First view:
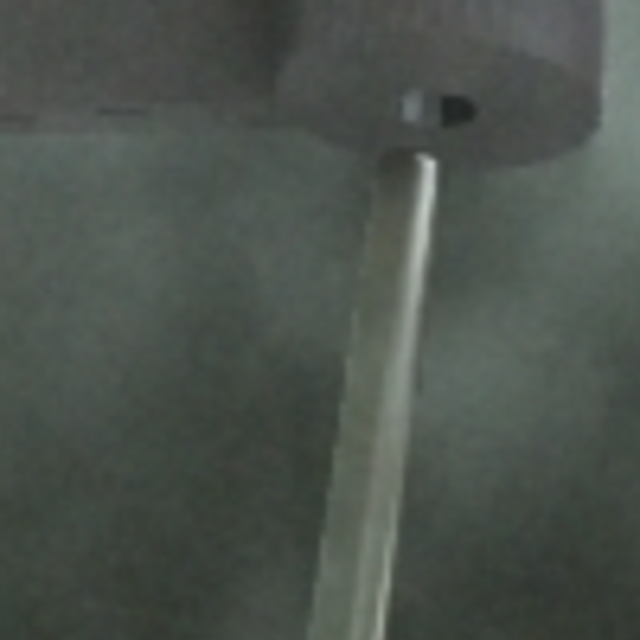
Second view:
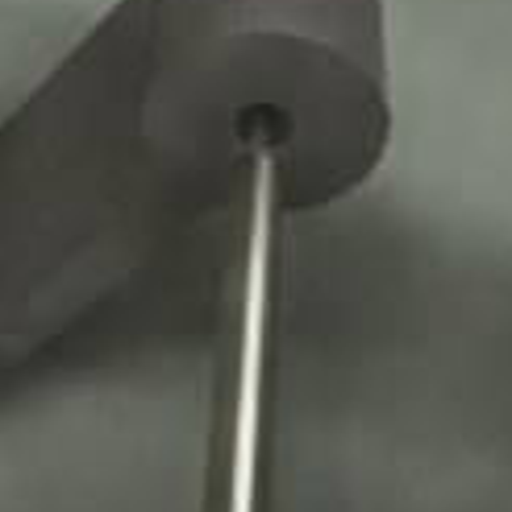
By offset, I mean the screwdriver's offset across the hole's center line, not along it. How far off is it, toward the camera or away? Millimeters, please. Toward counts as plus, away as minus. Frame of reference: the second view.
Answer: -2 mm
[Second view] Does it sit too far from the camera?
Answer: Yes.
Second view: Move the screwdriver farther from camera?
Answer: No
